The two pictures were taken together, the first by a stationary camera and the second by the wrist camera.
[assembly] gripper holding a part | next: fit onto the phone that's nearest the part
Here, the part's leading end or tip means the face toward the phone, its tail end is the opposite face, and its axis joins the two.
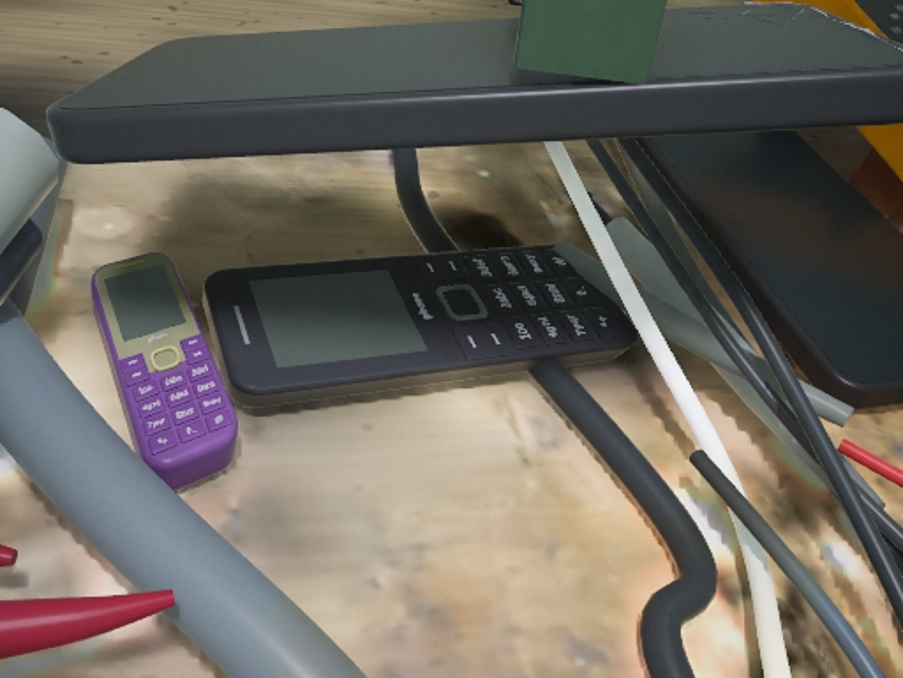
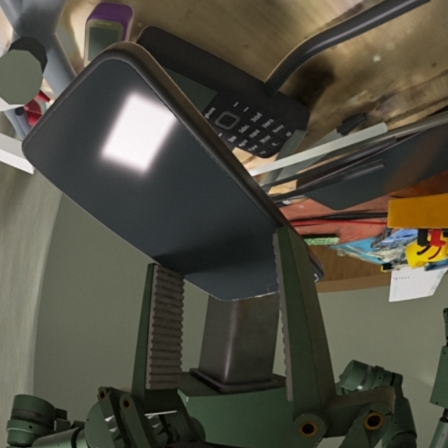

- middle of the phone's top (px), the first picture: [419, 304]
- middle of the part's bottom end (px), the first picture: [479, 95]
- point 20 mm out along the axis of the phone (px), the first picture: [431, 246]
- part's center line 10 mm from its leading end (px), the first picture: [477, 49]
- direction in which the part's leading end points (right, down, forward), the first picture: [0.06, 0.86, 0.50]
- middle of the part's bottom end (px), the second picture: [196, 219]
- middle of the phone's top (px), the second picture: [209, 112]
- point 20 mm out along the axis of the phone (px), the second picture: [204, 140]
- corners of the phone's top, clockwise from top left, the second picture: [136, 46], [303, 130], [258, 158], [115, 97]
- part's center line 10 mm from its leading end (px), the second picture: [193, 236]
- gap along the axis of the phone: 64 mm
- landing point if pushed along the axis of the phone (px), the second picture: [212, 116]
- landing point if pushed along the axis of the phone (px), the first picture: [433, 308]
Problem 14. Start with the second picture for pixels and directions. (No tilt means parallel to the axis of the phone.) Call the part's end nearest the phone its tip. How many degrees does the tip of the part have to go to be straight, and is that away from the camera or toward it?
19°, toward the camera
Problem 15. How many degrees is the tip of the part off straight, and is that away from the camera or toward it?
19°, away from the camera
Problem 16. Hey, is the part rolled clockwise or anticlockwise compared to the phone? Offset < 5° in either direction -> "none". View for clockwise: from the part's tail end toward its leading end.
clockwise
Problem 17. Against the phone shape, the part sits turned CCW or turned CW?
CW
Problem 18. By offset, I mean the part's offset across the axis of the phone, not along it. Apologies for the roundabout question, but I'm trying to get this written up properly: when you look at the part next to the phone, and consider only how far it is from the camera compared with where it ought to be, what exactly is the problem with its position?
It's too far from the camera
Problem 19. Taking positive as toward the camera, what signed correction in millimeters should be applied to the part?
+3 mm
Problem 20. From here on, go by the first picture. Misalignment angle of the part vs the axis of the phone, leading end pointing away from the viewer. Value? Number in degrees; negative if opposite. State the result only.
-12
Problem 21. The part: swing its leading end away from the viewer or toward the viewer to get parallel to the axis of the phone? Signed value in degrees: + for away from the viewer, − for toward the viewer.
12
